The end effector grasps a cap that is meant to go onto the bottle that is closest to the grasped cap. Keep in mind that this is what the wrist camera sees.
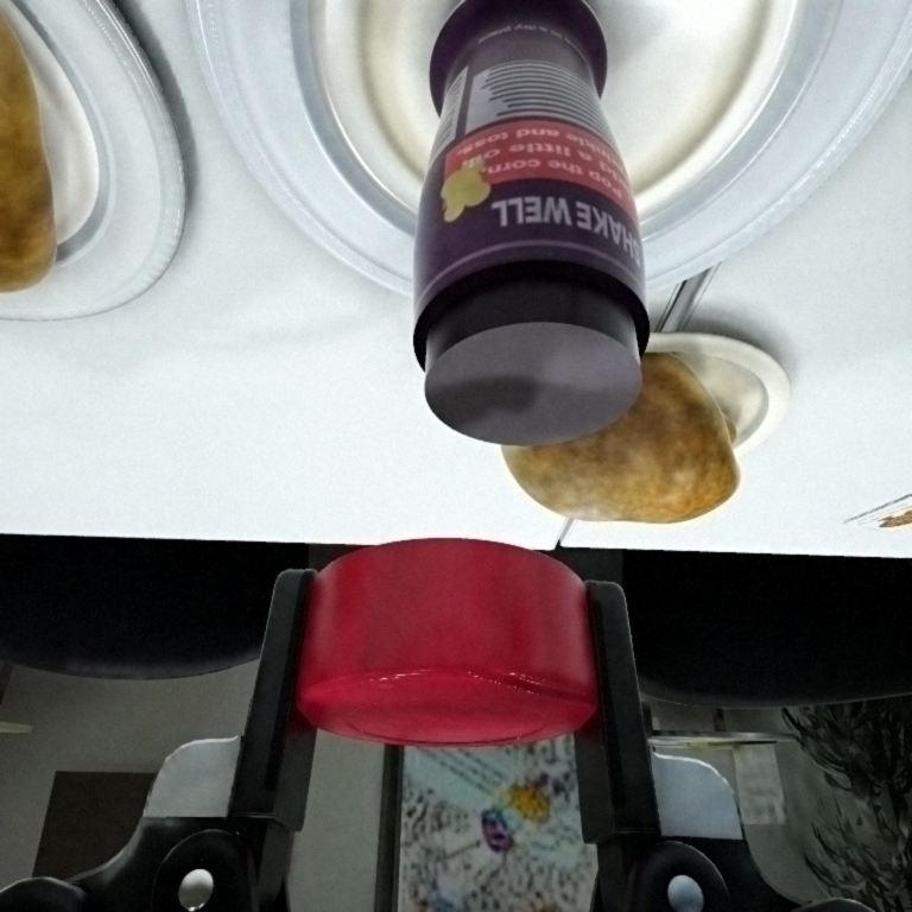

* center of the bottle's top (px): (531, 393)
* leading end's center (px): (448, 600)
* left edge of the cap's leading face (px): (314, 602)
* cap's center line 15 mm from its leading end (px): (447, 685)
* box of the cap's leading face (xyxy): [311, 536, 586, 645]
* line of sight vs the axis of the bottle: 56°
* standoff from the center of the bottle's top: 38.3 mm
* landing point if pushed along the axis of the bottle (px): (453, 422)
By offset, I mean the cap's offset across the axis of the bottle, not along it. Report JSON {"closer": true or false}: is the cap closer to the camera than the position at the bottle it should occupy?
{"closer": false}
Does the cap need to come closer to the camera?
Yes.
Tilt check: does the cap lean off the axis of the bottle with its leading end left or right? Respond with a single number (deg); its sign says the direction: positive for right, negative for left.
-1
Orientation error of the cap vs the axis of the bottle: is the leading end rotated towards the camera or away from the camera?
away
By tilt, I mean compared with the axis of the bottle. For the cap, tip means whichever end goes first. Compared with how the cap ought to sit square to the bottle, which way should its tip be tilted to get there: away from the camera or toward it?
Toward it
